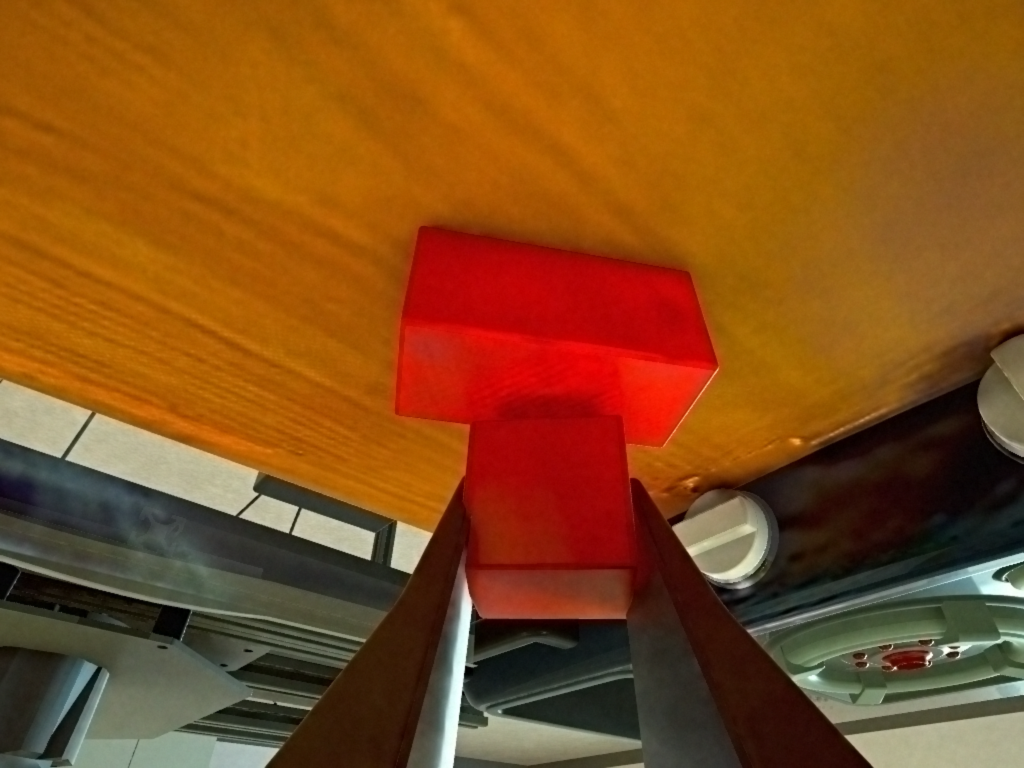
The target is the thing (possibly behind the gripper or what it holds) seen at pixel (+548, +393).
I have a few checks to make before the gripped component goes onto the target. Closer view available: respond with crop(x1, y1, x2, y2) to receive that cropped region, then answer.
crop(240, 238, 770, 768)
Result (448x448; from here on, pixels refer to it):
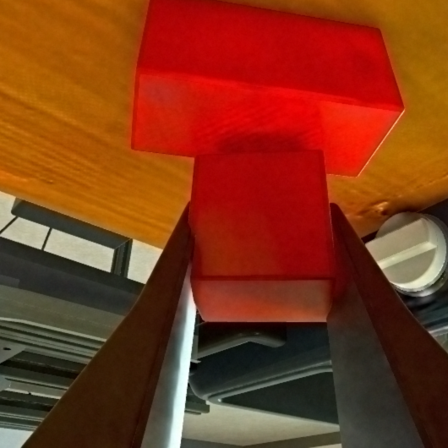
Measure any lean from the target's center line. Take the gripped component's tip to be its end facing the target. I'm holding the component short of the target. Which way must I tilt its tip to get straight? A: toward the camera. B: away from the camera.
B
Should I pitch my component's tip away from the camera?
Yes.
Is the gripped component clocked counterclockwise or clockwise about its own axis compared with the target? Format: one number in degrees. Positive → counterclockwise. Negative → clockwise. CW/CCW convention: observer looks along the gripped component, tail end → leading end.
+17
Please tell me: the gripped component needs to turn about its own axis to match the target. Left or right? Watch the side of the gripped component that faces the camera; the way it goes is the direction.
Right
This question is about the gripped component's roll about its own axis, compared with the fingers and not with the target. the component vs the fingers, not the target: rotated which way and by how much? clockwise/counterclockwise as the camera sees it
counterclockwise, 6°
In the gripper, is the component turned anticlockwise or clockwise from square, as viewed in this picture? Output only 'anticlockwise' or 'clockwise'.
anticlockwise
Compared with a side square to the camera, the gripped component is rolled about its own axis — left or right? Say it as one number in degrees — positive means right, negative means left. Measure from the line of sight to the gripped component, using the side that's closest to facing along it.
-3
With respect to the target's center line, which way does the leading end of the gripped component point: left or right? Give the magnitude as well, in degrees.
1° right
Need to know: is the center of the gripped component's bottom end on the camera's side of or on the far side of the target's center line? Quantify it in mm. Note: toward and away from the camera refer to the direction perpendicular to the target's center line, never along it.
13 mm to the far side
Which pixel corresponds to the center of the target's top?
[260, 131]
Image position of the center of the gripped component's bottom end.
[261, 183]
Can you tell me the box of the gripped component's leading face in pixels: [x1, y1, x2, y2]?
[193, 147, 325, 211]
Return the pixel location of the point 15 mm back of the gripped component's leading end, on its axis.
[262, 239]
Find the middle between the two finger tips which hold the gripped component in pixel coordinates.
[256, 208]
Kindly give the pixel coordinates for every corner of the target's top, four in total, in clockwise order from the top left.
[134, 68], [408, 109], [357, 180], [129, 151]
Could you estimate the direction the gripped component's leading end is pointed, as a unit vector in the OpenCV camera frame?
[0.03, -0.79, 0.61]
